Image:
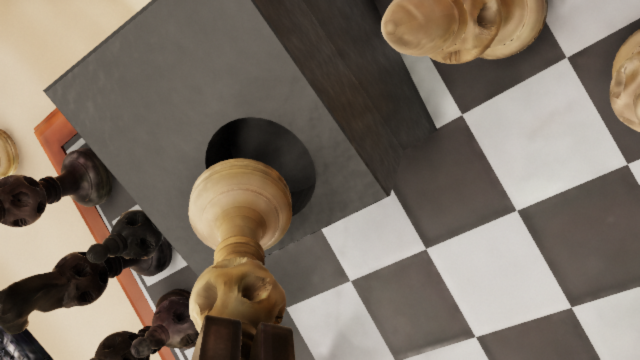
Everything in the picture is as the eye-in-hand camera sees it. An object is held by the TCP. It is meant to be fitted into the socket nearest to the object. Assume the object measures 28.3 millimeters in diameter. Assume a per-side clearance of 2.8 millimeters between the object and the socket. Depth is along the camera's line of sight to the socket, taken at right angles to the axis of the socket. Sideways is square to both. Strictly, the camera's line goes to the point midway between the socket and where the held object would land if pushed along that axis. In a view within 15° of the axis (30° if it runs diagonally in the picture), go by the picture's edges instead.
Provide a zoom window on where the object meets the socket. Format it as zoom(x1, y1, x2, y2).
zoom(40, 0, 400, 360)
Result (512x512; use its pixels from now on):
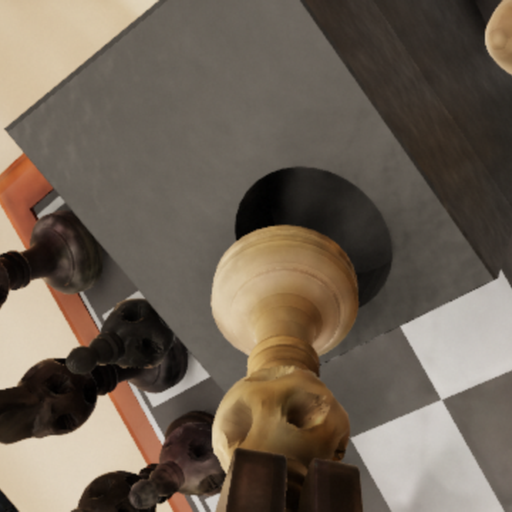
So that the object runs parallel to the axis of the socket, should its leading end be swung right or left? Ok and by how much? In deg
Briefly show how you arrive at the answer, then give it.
Leading end at (286, 285)
30 mm back along its center line: (282, 379)
If it were straight, that would be at (224, 371)
The difference has a component of 51.4 px right
At about 5.88 px/mm, that's 51.4 / 5.88 = 8.7 mm
Its rear end leans asin(8.7 / 30) = 17° that way, so its leading end points left
Answer: right, 17°
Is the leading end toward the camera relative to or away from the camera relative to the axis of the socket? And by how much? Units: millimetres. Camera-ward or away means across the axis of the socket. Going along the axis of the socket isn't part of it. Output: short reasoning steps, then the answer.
Leading end at (286, 285), socket at (312, 244)
Gap along the axis ≈ 9.1 mm
Pushed straight in, it lands at (301, 264)
Its miss has a component of 22.6 px away from the camera
Scale that way ≈ 4.01 px/mm
Offset = 22.6 / 4.01 = 5.6 mm
Answer: away, 5.6 mm
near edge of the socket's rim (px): (354, 184)
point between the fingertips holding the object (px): (281, 499)
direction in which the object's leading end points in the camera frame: [-0.09, -0.50, 0.86]
